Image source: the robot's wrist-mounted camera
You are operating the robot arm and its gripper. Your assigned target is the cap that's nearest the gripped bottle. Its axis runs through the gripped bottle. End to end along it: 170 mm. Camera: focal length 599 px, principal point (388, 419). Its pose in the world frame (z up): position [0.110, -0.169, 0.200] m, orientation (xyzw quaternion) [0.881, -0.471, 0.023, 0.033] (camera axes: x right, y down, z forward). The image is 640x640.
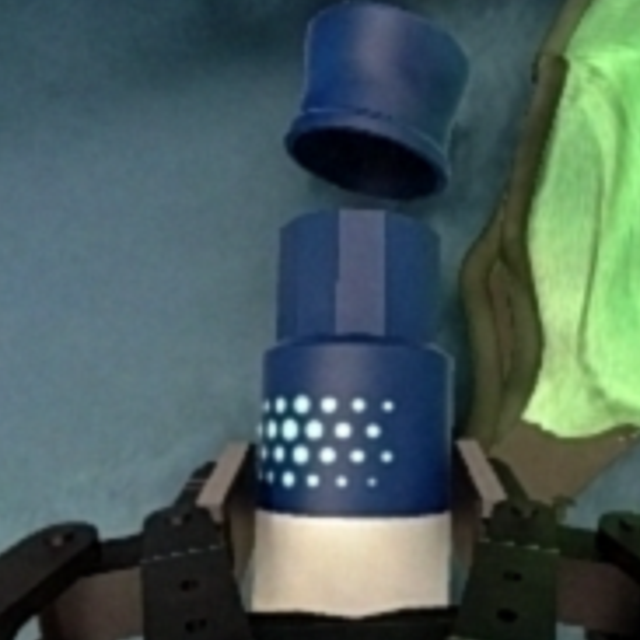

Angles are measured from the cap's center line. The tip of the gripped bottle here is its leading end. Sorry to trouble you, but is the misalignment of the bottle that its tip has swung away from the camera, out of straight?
Yes
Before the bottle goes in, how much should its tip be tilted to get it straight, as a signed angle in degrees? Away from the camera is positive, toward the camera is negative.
-4.7°
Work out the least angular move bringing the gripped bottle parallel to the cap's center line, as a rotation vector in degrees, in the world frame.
[2, -4, -11]
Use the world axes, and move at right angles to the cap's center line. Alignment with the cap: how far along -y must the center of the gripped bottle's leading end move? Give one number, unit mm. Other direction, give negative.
-2.9
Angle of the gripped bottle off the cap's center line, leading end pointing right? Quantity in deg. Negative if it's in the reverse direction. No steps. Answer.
-10.8
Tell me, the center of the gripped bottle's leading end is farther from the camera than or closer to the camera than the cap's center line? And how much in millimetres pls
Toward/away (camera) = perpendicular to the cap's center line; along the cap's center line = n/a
Hard to tell from this view: somewhere between 21.0 mm closer and 9.0 mm closer. I'd look again from closer, or from another side.
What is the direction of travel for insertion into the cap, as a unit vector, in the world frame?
[0.93, 0.36, 0.00]
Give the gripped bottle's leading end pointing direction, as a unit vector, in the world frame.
[0.84, 0.53, -0.07]
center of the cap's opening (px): (366, 167)
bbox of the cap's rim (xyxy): [292, 129, 439, 198]
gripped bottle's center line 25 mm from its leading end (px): (357, 334)
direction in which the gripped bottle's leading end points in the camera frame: [0.02, -1.00, 0.04]
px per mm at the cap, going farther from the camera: 1.3
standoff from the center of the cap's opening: 24.8 mm
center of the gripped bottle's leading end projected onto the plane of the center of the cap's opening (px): (380, 144)
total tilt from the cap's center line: 11.8 degrees
